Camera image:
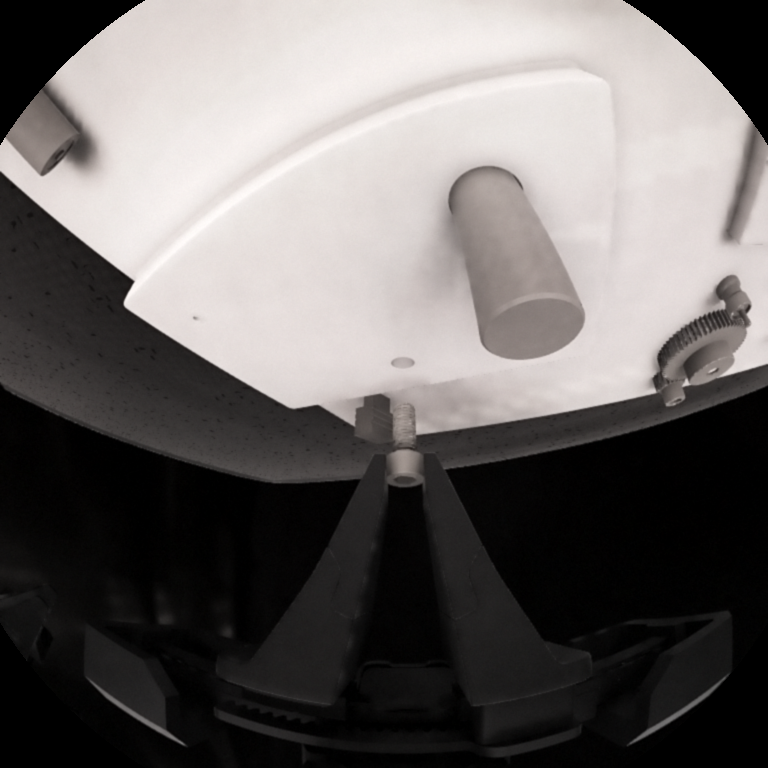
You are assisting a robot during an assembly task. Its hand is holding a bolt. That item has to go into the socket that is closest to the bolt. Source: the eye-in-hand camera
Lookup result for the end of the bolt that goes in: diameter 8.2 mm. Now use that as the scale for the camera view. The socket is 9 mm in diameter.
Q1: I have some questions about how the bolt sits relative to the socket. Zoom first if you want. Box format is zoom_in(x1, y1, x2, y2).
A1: zoom_in(320, 320, 510, 510)
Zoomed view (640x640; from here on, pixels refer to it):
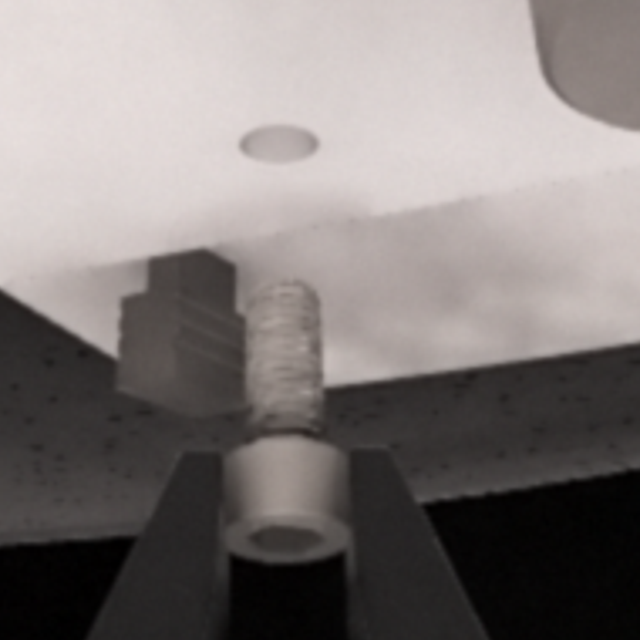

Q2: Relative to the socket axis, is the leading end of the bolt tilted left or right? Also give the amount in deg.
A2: 0.4° left

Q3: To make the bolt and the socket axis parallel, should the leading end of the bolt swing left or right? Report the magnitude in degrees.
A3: 0.4° right

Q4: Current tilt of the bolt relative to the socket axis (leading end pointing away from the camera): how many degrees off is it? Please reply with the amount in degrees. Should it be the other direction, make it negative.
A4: 13.4

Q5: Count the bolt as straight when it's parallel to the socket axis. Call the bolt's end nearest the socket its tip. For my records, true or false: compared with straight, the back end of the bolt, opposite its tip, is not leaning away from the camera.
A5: True

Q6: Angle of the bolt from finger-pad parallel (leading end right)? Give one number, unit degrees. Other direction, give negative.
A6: 0.0

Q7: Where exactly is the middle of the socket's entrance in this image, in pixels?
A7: (279, 146)

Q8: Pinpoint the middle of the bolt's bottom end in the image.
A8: (283, 299)

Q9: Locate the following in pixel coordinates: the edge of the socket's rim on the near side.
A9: (278, 126)

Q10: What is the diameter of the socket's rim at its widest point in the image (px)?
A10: 78

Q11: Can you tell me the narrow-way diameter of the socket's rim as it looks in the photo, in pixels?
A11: 39

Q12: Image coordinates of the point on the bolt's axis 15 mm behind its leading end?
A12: (285, 419)

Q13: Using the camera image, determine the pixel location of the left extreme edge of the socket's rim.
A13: (239, 147)

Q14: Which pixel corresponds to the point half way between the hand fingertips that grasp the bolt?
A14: (298, 458)

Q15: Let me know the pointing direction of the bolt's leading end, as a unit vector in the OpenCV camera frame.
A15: [0.02, -0.77, 0.64]

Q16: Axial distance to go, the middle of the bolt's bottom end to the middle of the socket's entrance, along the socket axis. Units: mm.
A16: 18.0 mm

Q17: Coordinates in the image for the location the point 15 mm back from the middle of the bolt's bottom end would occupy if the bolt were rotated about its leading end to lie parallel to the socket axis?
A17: (284, 432)

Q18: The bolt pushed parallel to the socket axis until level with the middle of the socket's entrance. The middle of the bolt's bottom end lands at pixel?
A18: (281, 155)
